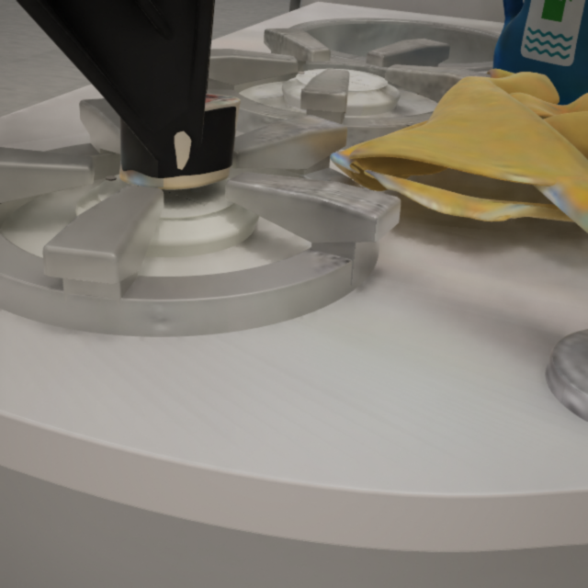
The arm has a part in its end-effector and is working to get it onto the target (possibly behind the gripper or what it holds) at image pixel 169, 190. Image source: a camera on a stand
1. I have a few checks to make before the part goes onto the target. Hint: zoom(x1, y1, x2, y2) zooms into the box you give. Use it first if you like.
zoom(50, 20, 310, 280)
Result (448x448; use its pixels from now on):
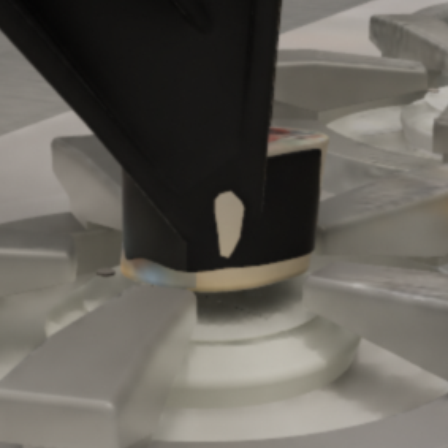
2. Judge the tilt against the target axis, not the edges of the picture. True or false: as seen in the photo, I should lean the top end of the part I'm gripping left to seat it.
False
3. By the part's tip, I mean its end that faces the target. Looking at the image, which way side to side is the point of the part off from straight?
Right
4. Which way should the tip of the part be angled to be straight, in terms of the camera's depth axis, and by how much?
Away from the camera, 7°
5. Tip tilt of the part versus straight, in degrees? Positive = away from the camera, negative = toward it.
-7°
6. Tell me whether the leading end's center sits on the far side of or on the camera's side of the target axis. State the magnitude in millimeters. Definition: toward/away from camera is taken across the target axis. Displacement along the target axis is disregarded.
camera's side, 1.1 mm
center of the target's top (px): (206, 292)
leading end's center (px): (216, 273)
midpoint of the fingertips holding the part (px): (237, 222)
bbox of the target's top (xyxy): [81, 252, 328, 339]
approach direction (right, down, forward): [-0.05, 0.89, 0.45]
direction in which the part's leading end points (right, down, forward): [0.01, 0.94, 0.34]
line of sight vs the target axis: 70°
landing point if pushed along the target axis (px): (216, 295)
